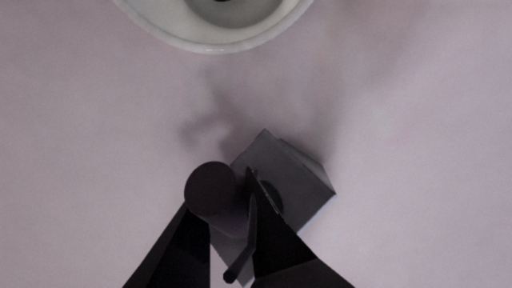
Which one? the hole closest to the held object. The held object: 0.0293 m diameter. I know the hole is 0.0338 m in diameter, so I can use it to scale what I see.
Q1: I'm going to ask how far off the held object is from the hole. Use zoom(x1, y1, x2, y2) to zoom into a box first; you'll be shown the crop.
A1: zoom(190, 150, 310, 270)
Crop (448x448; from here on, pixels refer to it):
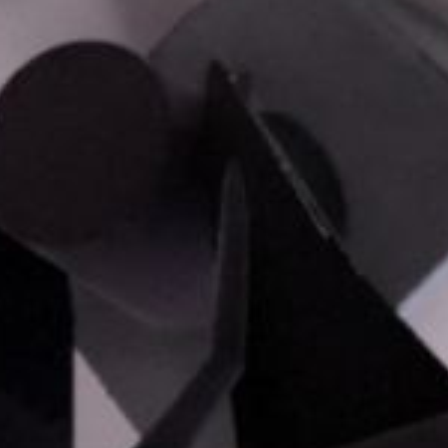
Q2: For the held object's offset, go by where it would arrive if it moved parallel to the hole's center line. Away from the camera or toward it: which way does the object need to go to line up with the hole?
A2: toward
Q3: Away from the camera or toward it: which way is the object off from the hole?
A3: away
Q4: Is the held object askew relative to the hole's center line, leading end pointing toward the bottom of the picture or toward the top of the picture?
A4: Down
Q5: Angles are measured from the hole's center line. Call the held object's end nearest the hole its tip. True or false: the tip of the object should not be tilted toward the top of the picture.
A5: False
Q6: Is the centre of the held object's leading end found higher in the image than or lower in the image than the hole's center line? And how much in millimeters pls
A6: 1.5 mm higher
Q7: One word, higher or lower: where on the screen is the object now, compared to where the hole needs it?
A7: higher
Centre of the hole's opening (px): [229, 220]
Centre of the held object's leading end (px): [188, 210]
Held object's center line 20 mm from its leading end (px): [127, 173]
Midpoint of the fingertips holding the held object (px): [137, 136]
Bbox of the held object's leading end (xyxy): [86, 103, 296, 329]
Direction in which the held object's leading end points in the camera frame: [0.29, 0.42, 0.86]
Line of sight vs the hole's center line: 19°
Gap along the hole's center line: 10.2 mm
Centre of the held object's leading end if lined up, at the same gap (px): [203, 221]
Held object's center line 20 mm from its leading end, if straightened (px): [121, 212]
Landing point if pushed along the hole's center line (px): [215, 209]
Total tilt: 12°
